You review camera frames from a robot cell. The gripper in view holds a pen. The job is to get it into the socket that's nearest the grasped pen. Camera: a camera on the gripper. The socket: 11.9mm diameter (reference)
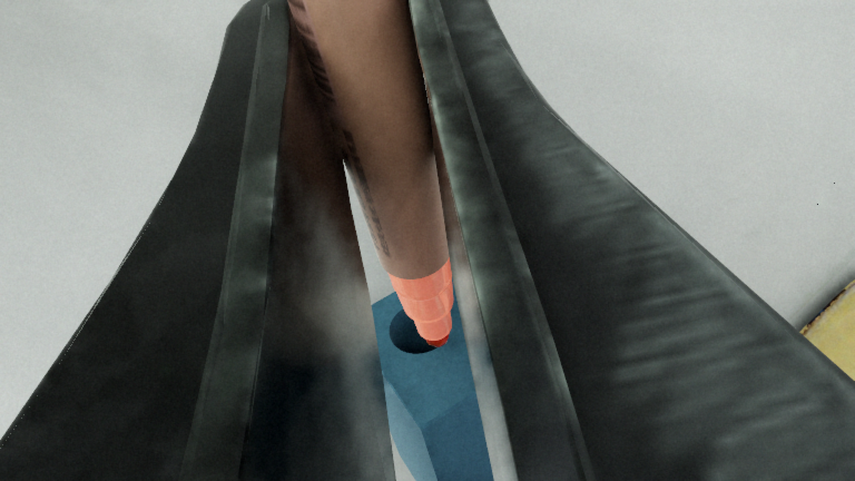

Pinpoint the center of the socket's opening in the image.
[420, 327]
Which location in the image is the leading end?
[439, 342]
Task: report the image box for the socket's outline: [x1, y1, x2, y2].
[389, 302, 451, 353]
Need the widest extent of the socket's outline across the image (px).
63
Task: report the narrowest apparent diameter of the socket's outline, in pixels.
50
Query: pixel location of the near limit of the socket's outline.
[426, 352]
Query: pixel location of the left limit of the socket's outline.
[389, 335]
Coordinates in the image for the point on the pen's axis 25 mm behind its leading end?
[417, 256]
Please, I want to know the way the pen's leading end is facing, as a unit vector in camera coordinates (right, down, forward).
[0.15, 0.63, 0.76]
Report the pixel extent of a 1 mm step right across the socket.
5.3
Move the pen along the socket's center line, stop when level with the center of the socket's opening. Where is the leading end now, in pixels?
[442, 352]
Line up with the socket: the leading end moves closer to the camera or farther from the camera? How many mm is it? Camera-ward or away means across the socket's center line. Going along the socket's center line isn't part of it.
7 mm farther
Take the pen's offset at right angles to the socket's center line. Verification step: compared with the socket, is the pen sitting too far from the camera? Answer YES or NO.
NO
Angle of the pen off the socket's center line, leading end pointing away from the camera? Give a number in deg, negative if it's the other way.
+5
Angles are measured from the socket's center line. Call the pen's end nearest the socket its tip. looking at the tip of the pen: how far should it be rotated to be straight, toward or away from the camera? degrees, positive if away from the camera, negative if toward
-5°
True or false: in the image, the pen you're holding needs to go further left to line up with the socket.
True
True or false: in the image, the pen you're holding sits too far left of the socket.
False
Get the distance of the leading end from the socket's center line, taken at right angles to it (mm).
7
